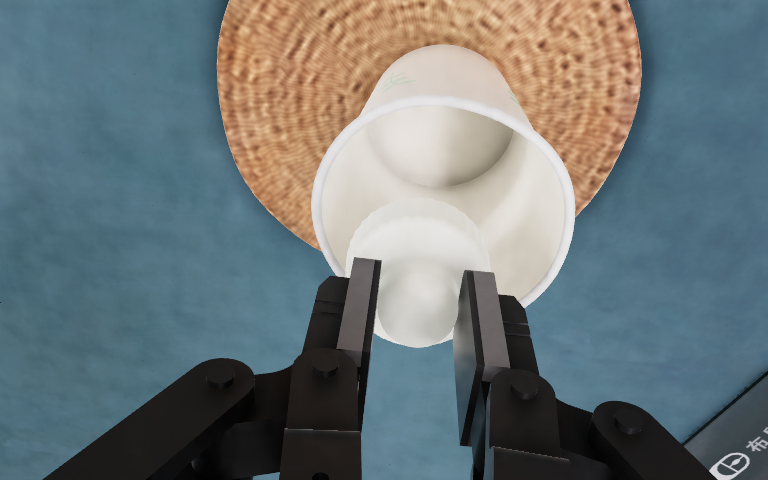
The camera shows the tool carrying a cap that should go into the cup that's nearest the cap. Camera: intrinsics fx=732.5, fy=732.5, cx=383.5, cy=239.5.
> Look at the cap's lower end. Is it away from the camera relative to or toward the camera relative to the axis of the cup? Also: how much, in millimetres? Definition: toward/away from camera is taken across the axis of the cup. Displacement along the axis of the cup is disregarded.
8.4 mm away
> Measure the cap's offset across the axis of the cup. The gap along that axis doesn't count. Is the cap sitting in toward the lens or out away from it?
out
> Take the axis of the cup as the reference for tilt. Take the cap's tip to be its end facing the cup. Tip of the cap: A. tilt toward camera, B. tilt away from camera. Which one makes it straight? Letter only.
A
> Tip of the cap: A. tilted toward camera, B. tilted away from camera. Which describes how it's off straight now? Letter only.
B
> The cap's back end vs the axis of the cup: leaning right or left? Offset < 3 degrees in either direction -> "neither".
neither
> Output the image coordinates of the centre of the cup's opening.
(440, 225)
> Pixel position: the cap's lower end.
(417, 263)
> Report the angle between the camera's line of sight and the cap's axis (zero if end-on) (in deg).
25.1
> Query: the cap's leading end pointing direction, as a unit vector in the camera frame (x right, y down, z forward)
[0.04, -0.40, 0.92]
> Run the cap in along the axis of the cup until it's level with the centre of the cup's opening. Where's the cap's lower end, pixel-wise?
(417, 251)
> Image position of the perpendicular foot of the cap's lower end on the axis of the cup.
(440, 237)
